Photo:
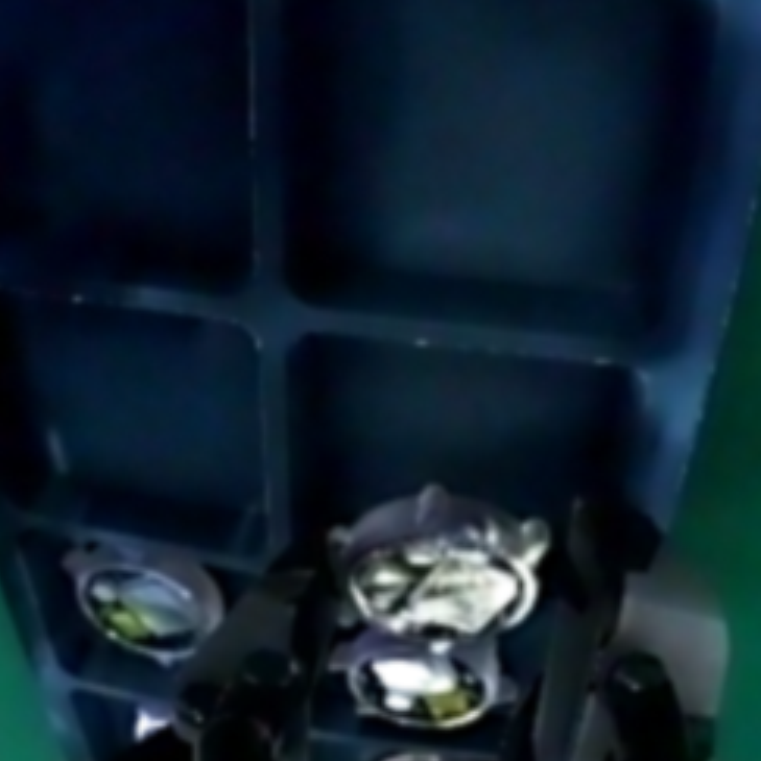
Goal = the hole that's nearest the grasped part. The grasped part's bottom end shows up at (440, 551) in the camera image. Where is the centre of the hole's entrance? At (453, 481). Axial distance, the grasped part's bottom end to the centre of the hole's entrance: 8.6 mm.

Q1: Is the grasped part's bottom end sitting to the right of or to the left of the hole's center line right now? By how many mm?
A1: 0.6 mm left

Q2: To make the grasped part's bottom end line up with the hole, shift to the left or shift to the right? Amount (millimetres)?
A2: 0.6 mm right

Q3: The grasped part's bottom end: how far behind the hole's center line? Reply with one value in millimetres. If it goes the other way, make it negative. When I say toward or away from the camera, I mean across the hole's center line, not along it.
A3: 10.8

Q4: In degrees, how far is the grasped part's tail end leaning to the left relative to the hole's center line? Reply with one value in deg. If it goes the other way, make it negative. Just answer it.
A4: -4

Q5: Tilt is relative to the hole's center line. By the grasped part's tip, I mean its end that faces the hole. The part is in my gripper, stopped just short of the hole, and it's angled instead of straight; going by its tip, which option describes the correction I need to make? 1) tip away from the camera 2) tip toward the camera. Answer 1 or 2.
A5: 1

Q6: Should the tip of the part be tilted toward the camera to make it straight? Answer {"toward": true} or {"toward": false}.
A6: {"toward": false}

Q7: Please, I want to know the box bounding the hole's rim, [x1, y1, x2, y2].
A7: [286, 328, 650, 601]

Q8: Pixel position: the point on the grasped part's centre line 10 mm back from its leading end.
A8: (437, 594)

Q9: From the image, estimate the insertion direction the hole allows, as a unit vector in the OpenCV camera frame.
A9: [0.16, -0.46, 0.87]

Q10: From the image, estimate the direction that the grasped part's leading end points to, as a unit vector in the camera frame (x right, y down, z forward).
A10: [0.10, -0.54, 0.84]

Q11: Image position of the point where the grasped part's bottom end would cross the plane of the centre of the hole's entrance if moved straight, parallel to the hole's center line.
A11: (444, 520)

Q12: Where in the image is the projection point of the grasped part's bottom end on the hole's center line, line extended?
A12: (449, 513)
